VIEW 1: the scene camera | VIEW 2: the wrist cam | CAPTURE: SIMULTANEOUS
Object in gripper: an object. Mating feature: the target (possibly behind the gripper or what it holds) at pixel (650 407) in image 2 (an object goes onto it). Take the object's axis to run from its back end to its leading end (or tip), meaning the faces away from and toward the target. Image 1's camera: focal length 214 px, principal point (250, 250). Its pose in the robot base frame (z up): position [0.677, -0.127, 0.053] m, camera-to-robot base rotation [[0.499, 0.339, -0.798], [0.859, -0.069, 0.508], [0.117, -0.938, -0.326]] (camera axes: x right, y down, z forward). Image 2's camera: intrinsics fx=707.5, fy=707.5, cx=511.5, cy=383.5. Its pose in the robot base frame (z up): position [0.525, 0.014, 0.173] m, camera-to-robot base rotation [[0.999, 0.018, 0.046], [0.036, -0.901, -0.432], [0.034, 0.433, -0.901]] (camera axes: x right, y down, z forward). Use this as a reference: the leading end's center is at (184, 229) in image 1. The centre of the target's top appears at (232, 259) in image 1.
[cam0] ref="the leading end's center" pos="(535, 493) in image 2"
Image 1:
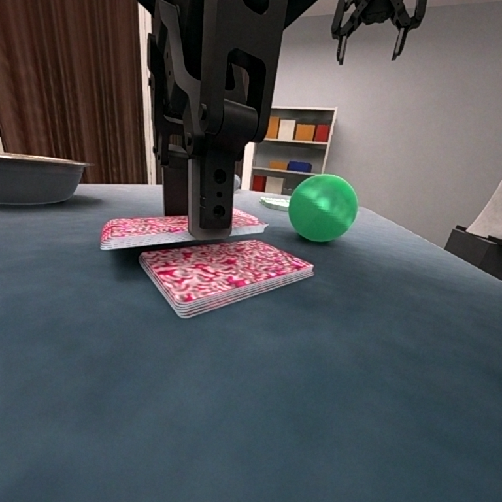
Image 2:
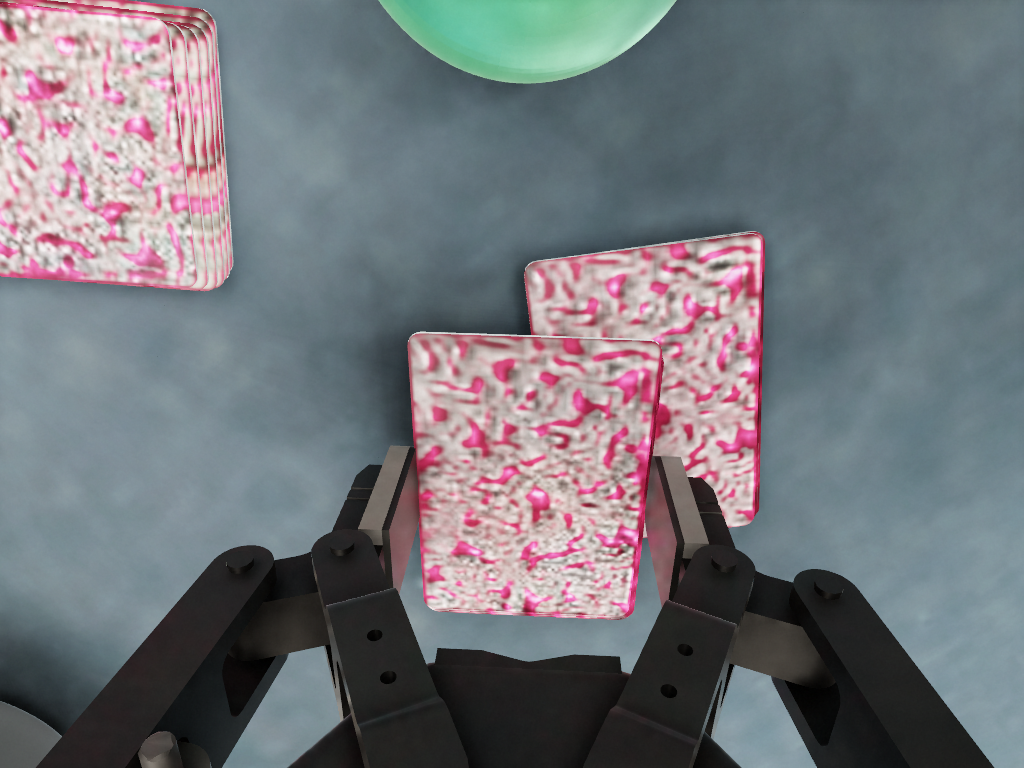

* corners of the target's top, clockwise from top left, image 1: (138, 252), (256, 239), (317, 265), (178, 305)
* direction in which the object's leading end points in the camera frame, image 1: [-0.02, 0.96, 0.29]
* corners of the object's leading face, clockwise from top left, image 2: (414, 342), (665, 348), (632, 615), (433, 608)
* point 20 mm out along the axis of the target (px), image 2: (667, 445)
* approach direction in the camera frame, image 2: [-0.03, -0.43, 0.90]
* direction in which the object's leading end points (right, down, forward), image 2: [0.05, -0.49, 0.87]
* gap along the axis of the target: 10.8 mm
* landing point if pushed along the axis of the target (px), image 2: (532, 471)
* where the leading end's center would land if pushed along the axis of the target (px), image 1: (184, 245)

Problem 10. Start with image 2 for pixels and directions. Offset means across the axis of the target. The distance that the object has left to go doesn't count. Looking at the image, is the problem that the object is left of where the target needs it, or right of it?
It's left of it.

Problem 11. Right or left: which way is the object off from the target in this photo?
It's off to the left.

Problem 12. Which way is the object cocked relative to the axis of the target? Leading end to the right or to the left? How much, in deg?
right, 5°

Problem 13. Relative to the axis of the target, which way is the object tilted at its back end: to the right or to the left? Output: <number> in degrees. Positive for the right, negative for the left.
-5

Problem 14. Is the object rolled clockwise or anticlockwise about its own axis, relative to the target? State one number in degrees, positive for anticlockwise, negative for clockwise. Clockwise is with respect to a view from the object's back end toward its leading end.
-7

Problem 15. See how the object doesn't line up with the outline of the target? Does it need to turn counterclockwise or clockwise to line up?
counterclockwise

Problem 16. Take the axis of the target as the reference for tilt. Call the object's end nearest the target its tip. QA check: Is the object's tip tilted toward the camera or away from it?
The tip is tilted 2° toward the camera.

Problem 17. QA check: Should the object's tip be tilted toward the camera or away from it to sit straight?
The tip should be tilted 2° away from the camera.

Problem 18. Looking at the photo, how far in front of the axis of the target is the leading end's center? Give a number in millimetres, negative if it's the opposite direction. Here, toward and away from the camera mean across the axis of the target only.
-10.6

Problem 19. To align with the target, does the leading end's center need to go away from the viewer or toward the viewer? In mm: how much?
toward, 10.6 mm
